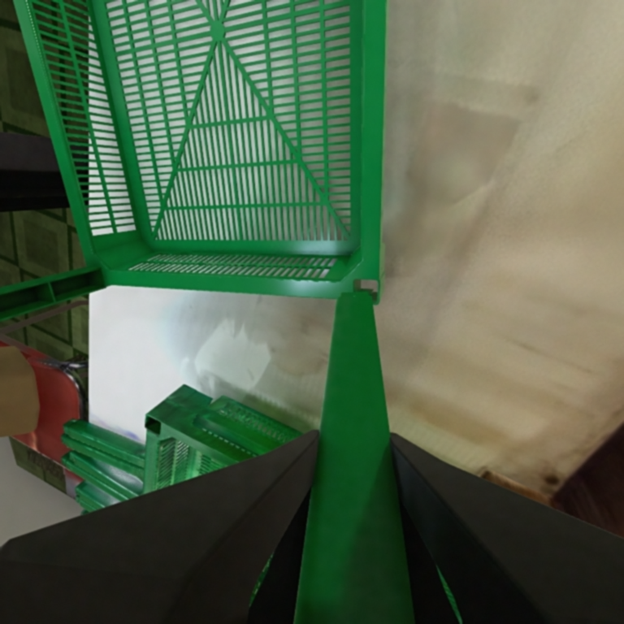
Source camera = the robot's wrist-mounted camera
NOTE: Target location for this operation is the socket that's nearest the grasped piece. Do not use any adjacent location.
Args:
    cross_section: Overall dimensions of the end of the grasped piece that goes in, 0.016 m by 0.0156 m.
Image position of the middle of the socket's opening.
(365, 291)

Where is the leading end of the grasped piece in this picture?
(354, 304)

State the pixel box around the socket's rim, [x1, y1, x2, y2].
[353, 279, 377, 303]

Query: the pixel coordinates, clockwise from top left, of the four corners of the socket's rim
(353, 279), (377, 280), (377, 303), (353, 301)

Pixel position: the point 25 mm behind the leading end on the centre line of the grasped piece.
(354, 323)

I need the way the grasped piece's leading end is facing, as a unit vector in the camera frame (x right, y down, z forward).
[0.11, -0.40, 0.91]

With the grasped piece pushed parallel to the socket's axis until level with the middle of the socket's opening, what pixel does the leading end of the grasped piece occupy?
(365, 287)

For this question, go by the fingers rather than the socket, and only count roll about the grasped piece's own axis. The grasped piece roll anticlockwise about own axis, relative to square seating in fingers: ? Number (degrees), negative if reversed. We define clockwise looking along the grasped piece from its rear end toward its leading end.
1

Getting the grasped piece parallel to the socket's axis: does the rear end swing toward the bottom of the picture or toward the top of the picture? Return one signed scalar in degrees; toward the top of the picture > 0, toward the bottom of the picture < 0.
3

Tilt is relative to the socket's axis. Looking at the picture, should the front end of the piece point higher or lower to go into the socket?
lower

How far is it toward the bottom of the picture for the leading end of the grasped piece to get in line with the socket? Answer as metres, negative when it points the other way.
0.0024

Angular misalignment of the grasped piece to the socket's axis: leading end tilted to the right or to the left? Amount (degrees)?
12° left

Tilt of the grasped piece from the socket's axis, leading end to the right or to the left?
Left
